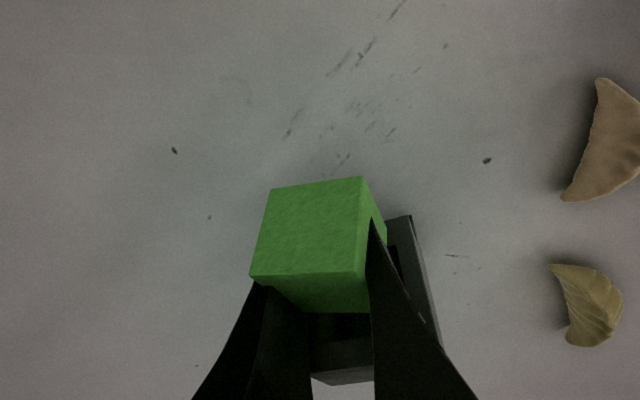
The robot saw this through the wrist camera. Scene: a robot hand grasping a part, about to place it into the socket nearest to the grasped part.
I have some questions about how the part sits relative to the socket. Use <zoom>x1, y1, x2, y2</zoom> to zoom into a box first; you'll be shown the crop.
<zoom>240, 160, 460, 380</zoom>
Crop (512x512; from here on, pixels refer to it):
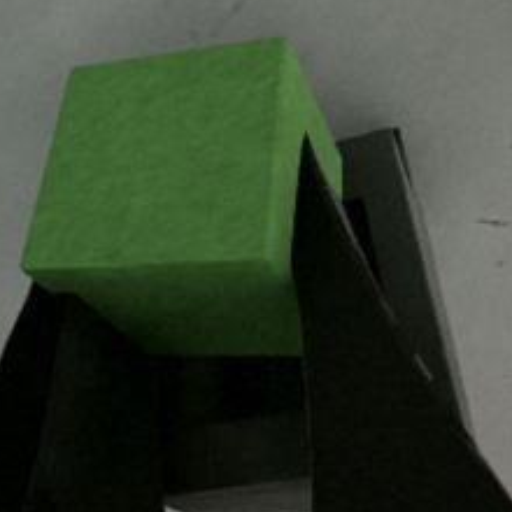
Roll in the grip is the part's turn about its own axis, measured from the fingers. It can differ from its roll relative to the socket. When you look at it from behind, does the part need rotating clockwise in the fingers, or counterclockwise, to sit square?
counterclockwise
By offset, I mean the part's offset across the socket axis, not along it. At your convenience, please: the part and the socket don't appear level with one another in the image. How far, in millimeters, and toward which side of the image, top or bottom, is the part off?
Toward the top, 5 mm
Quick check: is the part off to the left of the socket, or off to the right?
It's off to the left.
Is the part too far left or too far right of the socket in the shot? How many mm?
Left, 3 mm
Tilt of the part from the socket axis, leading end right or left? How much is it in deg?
0°
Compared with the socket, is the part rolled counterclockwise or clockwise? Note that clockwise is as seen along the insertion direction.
clockwise
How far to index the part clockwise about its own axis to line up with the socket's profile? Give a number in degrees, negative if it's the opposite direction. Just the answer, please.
-10
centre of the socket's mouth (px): [278, 306]
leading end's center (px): [238, 255]
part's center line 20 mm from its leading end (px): [193, 197]
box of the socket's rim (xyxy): [178, 196, 404, 427]
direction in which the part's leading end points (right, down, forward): [0.37, 0.57, 0.74]
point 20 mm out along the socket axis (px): [241, 259]
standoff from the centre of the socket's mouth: 11 mm
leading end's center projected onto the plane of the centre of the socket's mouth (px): [258, 281]
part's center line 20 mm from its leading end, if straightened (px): [194, 199]
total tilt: 1°
